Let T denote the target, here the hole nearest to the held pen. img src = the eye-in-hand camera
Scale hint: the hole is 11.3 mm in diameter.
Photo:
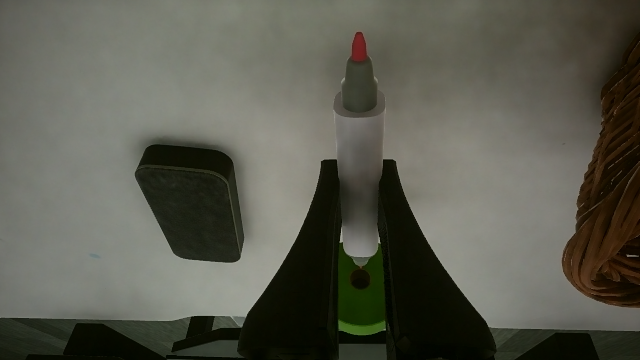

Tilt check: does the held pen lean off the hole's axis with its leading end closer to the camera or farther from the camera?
closer
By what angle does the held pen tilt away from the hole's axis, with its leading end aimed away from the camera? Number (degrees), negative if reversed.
-5.9
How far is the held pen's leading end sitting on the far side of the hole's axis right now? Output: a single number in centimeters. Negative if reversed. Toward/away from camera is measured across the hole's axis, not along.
-0.19
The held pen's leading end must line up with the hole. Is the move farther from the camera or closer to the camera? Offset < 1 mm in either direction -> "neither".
farther
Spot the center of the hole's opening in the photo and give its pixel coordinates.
[360, 278]
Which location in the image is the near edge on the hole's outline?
[360, 288]
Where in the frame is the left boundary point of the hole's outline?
[350, 278]
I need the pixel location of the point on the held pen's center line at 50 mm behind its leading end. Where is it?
[360, 205]
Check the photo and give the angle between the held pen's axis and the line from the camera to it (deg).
30.1 degrees
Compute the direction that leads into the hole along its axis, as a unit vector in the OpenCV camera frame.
[0.09, 0.61, 0.79]
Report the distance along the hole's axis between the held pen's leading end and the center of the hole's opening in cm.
1.87 cm
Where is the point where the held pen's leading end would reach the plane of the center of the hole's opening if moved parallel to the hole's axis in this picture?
[360, 282]
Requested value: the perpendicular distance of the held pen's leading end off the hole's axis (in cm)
0.19 cm
